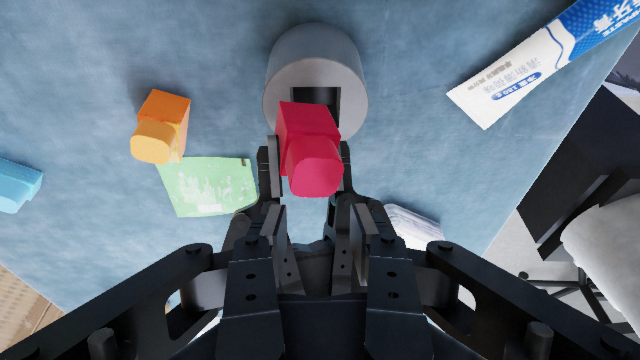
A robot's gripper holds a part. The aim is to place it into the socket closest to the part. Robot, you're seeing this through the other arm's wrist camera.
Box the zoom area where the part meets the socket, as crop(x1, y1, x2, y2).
crop(200, 50, 390, 240)
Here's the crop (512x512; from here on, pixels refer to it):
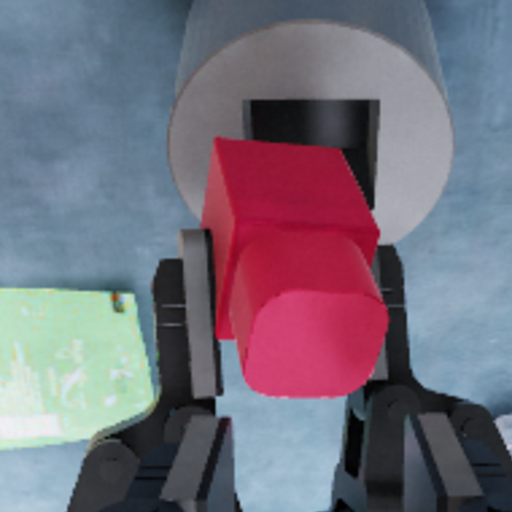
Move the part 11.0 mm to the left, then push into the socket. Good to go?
No. That move goes the wrong way. Tilt the part's back end 11° to the left and 6° further from the camera, pivoting on its leading end. Turn it 13° anticlockwise, as seen from its back end. Move the part 11.0 mm to the right. Then push it straight in.
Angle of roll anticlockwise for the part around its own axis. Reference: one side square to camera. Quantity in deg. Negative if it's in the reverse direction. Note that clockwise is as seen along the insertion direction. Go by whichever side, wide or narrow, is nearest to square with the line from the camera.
-26
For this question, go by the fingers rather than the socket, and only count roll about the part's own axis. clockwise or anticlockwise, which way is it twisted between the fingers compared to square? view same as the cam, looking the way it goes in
clockwise
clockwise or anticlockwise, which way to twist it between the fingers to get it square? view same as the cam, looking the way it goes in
anticlockwise
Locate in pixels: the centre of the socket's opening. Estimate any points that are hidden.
(311, 158)
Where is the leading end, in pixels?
(268, 199)
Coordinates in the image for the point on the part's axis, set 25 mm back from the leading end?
(286, 256)
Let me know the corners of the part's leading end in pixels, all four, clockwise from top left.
(214, 134), (342, 148), (315, 257), (196, 249)
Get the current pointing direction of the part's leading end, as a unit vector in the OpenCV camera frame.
[-0.21, -0.63, 0.74]
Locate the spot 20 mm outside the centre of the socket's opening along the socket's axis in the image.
(312, 204)
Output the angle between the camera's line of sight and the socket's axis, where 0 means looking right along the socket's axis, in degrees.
34
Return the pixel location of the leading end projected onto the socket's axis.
(312, 201)
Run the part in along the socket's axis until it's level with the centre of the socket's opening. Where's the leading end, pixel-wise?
(269, 156)
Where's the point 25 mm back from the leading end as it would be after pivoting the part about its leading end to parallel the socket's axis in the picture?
(265, 265)
